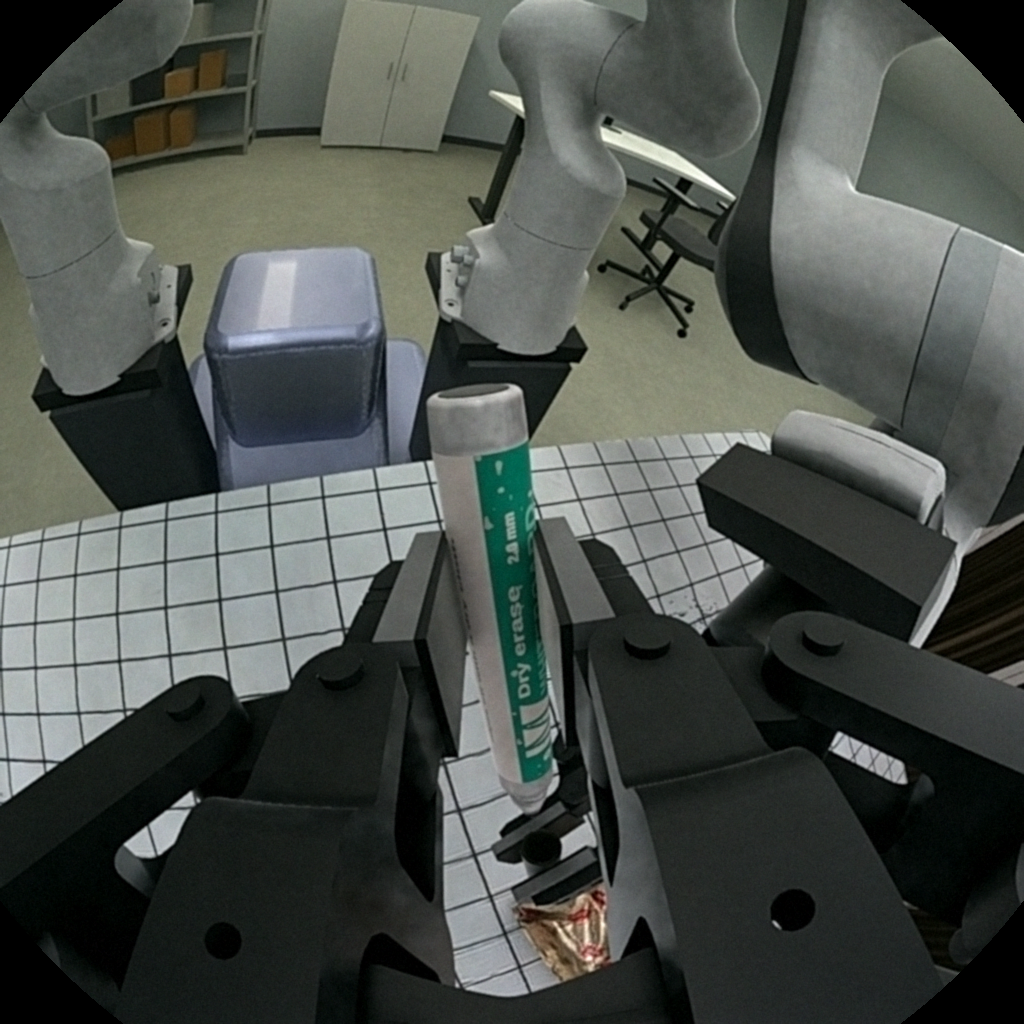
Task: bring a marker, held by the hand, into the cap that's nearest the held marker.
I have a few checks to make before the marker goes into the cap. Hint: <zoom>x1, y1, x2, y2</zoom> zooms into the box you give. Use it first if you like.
<zoom>480, 780, 600, 900</zoom>
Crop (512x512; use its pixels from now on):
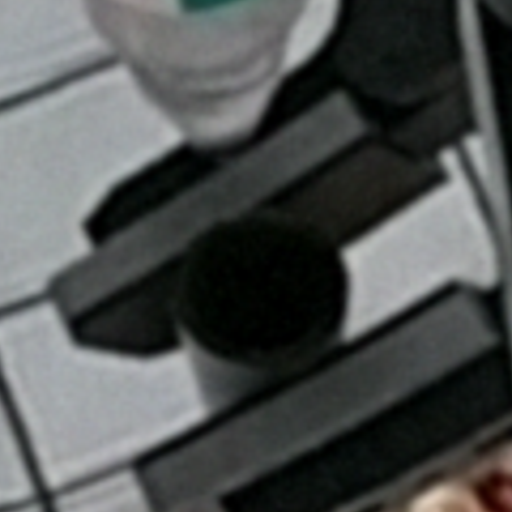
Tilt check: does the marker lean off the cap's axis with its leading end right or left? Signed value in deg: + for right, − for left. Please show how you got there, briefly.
Leading end at (222, 153)
20 mm back along its center line: (203, 36)
If it were straight, that would be at (210, 44)
The difference has a component of 5.8 px left
At about 14.36 px/mm, that's 5.8 / 14.36 = 0.4 mm
Its back end leans asin(0.4 / 20) = 1° that way, so its leading end points right
Answer: 1
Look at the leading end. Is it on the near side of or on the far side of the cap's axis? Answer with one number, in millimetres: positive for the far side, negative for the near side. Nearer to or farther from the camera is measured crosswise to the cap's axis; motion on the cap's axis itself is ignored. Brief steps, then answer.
Leading end at (222, 153), cap at (260, 285)
Gap along the axis ≈ 26.7 mm
Pushed straight in, it lands at (234, 265)
Its miss has a component of 22.2 px to the far side
Scale that way ≈ 9.7 px/mm
Offset = 22.2 / 9.7 = 2.3 mm
Answer: 2.3
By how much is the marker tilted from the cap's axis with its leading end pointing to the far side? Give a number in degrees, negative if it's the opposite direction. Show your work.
If it were straight, the marker would be seen about 24° from end-on
It's seen about 26° from end-on
Its back end leans 26 - 24 = 2° to the far side, so its leading end points to the near side
Answer: -2
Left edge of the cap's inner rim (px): (186, 291)
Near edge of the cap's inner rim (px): (266, 349)
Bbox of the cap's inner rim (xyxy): [186, 222, 334, 349]
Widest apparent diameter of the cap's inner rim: 148 px
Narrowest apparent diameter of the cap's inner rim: 125 px
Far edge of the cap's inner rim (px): (254, 222)
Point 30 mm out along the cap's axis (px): (250, 160)
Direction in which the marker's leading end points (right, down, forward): [0.10, 0.90, 0.41]
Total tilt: 2°
